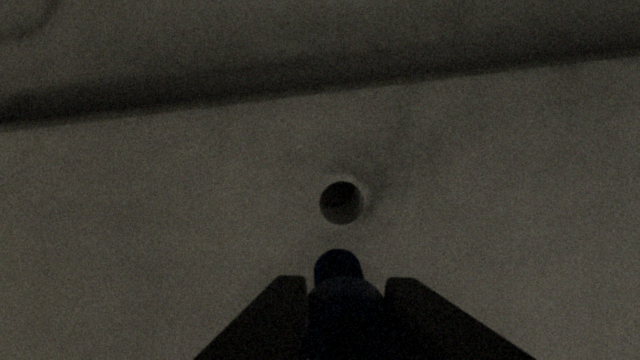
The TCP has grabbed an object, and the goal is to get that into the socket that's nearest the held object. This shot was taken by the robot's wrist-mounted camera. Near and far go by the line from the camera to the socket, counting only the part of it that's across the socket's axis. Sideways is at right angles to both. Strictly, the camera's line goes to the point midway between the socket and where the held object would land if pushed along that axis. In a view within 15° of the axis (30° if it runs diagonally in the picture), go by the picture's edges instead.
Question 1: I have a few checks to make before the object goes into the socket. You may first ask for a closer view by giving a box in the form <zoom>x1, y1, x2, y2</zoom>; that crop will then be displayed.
<zoom>190, 140, 410, 360</zoom>
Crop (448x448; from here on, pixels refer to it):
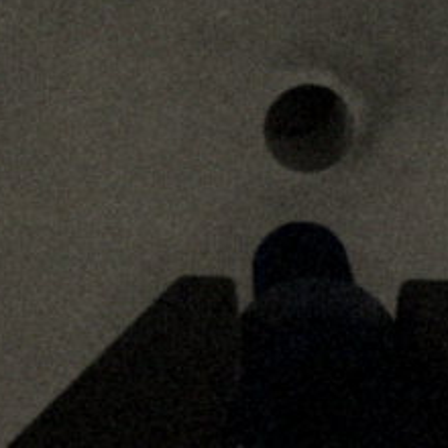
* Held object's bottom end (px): (299, 265)
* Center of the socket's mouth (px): (309, 128)
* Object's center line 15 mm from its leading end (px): (310, 331)
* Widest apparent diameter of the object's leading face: 98 px
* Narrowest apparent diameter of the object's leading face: 91 px
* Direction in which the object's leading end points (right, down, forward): [-0.03, -0.21, 0.98]
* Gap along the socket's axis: 25.6 mm
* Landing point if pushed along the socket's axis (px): (272, 179)

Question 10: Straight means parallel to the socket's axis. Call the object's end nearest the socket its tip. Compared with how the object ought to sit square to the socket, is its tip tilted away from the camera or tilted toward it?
Away from the camera

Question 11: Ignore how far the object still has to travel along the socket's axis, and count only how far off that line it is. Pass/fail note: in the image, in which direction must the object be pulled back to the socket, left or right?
Right

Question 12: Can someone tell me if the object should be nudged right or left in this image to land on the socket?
It should be nudged right.

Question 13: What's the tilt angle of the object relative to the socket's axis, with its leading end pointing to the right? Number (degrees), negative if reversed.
+2.9

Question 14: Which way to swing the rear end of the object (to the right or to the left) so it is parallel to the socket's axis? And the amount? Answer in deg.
2.9° right

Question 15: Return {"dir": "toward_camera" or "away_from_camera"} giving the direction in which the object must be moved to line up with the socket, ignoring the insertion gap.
{"dir": "toward_camera"}
